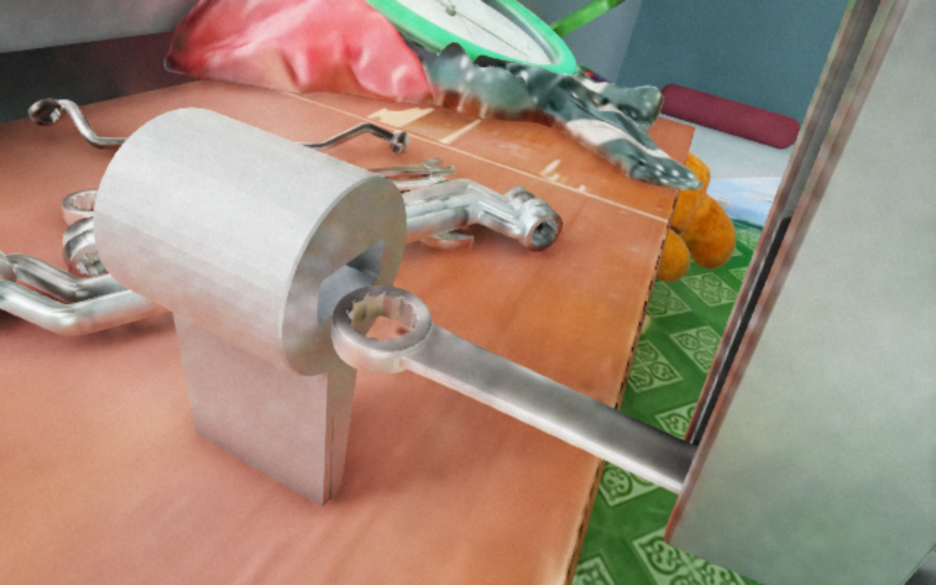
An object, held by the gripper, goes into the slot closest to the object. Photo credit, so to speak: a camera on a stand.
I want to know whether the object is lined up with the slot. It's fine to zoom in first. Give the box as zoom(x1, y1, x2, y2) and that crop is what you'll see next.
zoom(210, 0, 770, 560)
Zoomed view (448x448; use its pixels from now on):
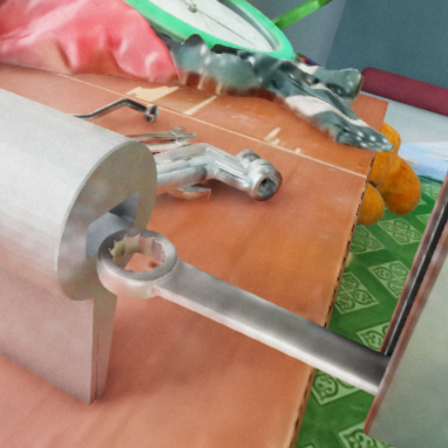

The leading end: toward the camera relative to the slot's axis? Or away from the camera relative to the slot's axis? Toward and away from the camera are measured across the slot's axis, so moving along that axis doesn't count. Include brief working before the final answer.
Leading end at (104, 246), slot at (113, 223)
Gap along the axis ≈ 2.1 mm
Pushed straight in, it lands at (97, 243)
Its miss has a component of 6.4 px toward the camera
Scale that way ≈ 1.73 px/mm
Offset = 6.4 / 1.73 = 3.7 mm
Final answer: Toward

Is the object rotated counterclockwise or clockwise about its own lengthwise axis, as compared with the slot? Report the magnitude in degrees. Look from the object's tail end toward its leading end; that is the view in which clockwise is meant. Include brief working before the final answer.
Across its leading end, its midline runs from (91, 258) to (116, 235)
Matched to the slot, that would run from (91, 256) to (115, 237)
So it's rolled about 6° counterclockwise
Final answer: 6° counterclockwise

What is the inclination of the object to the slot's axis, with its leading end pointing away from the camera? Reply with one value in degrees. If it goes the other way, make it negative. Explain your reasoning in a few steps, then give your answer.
If it were straight, the object would be seen about 64° from end-on
It's seen about 65° from end-on
Its tail end leans 65 - 64 = 1° away from the camera, so its leading end points toward the camera
Final answer: -1
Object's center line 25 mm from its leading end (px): (191, 287)
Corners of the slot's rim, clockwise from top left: (86, 226), (139, 189), (135, 221), (85, 261)
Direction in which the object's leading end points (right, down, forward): [-0.89, -0.38, 0.25]
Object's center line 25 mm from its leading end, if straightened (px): (190, 286)
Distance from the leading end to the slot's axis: 7.4 mm
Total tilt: 1°
